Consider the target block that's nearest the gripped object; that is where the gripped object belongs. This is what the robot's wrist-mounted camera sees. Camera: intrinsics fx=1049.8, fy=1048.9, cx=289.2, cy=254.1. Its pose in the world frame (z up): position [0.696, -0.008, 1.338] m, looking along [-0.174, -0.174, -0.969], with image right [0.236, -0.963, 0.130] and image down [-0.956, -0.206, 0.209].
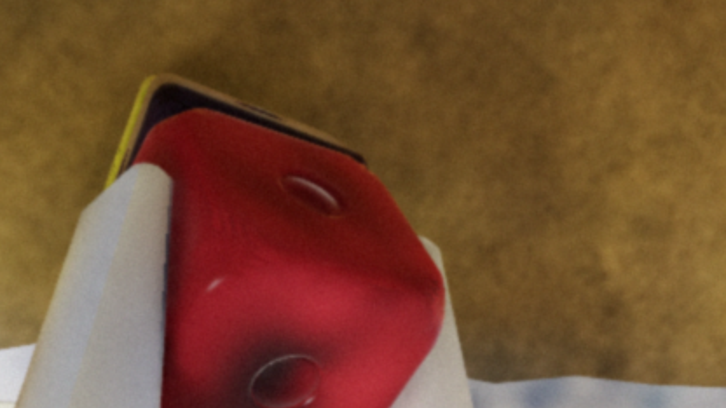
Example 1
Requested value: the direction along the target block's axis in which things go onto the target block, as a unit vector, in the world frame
[0.00, 0.00, -1.00]

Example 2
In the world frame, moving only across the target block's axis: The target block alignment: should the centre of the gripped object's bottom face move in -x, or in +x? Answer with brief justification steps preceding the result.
Move right ≈ 1.9 mm, along [0.24, -0.97, 0.00]
Move down in the image ≈ 3.6 mm, along [-0.97, -0.24, 0.00]
x: 1.9 × 0.24 + 3.6 × -0.97 = -3.0 mm
Final answer: -x

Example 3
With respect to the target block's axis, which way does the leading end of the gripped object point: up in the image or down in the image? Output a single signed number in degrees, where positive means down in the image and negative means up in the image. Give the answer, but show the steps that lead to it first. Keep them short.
Leading end at [221, 222]
30 mm back along its center line: [280, 368]
If it were straight, that would be at [240, 271]
The difference has a component of 107.1 px down in the image
At about 8.47 px/mm, that's 107.1 / 8.47 = 12.6 mm
Its tail end leans asin(12.6 / 30) = 25° that way, so its leading end points up in the image
Final answer: -25

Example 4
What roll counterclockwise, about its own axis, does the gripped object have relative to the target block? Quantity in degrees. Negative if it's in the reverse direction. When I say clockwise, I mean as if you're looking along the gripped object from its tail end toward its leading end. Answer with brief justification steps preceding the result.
Across its leading end, its midline runs from [113, 192] to [318, 249]
Matched to the target block, that would run from [112, 196] to [320, 246]
So it's rolled about 2° clockwise
Final answer: -2

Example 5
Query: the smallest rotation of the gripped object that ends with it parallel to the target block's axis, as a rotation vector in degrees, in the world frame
[-15, 22, 0]

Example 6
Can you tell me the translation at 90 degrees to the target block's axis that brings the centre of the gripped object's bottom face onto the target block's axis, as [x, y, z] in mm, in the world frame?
[-3.0, -2.7, 0.0]

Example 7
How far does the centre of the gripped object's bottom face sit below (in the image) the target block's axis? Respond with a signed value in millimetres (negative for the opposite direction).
-3.6

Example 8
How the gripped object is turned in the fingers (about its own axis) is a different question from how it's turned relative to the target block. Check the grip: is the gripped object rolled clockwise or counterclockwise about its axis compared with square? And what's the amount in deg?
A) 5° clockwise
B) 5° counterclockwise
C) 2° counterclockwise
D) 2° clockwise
D

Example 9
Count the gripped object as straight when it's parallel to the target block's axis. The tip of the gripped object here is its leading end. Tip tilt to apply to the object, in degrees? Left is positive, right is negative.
-9°
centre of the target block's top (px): [229, 231]
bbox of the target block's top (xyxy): [84, 84, 372, 367]
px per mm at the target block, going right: 6.6
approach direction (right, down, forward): [-0.13, -0.21, 0.97]
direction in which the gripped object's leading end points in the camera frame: [-0.28, -0.59, 0.75]

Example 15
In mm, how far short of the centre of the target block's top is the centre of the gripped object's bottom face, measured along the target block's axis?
Unclear when looking along the axis: about 0 to 14 mm. A look from the side would settle it.
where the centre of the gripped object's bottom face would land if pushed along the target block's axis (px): [216, 208]
